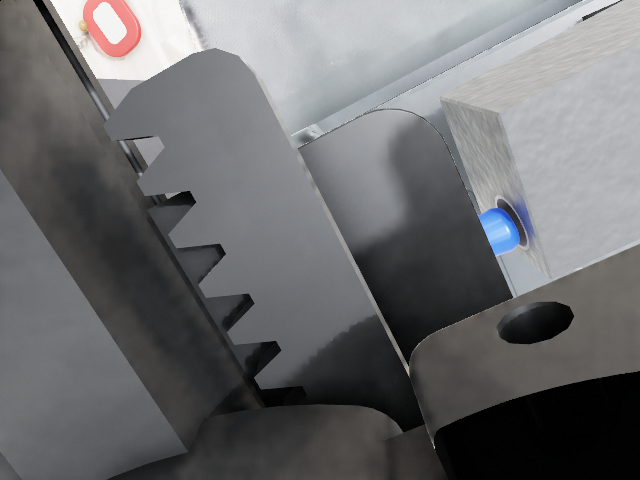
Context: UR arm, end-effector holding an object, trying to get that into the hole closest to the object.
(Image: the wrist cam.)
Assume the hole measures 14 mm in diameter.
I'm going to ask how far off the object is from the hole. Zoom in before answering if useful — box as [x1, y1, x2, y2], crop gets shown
[480, 170, 590, 280]
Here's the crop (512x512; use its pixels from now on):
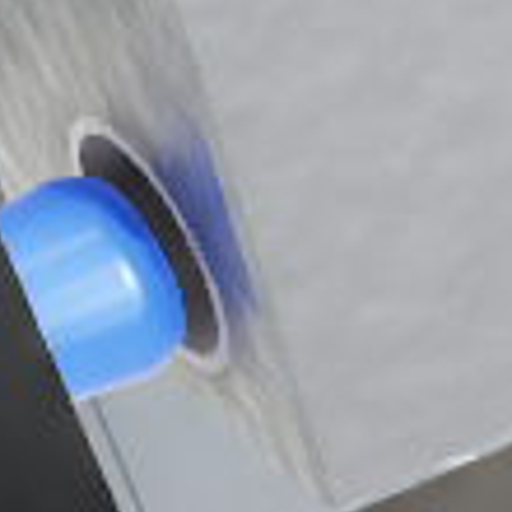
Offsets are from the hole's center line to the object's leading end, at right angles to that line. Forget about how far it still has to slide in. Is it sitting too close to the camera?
Yes
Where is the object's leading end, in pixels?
(140, 257)
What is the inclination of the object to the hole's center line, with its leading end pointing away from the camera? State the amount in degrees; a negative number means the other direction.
-1
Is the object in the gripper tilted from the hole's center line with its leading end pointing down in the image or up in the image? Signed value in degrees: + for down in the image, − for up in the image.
1
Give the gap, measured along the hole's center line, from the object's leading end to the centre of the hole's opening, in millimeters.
2
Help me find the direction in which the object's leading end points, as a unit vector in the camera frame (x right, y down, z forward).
[0.89, -0.44, -0.13]
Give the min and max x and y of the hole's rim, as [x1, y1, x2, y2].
[79, 133, 218, 356]
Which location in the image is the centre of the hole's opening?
(146, 244)
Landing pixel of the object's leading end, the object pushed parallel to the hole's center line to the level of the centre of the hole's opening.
(165, 245)
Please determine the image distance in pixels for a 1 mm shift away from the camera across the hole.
5.2
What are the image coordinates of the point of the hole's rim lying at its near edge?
(181, 227)
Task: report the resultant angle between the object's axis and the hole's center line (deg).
1
